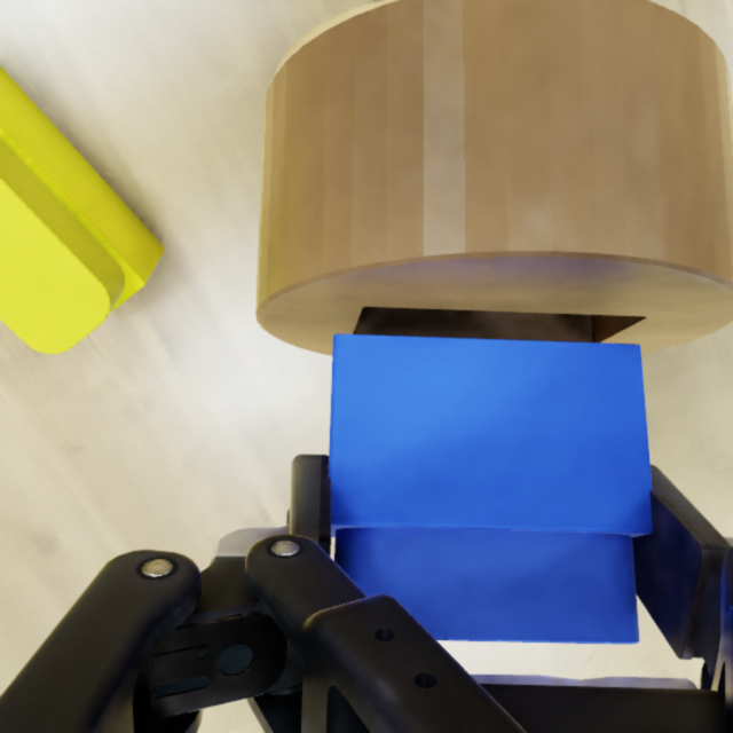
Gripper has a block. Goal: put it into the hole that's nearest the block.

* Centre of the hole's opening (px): [490, 328]
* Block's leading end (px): [475, 361]
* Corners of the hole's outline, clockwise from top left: [363, 306], [648, 316], [593, 345], [351, 337]
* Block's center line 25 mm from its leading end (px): [477, 473]
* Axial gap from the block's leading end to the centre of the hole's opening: 10.2 mm
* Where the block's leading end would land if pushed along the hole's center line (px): [474, 316]

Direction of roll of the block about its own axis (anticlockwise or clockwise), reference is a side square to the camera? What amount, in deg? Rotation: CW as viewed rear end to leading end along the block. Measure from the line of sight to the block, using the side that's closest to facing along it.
10° clockwise

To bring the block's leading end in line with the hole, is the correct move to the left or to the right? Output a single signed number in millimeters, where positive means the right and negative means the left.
+3.5

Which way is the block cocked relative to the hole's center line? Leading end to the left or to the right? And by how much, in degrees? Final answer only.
0°

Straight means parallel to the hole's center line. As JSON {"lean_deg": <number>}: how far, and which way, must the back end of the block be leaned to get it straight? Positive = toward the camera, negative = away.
{"lean_deg": -7}

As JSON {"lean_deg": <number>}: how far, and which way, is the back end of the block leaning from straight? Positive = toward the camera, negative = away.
{"lean_deg": 7}

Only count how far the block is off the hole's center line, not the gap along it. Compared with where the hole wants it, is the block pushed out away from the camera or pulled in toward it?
Pulled in

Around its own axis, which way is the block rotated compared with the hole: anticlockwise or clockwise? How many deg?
3° anticlockwise
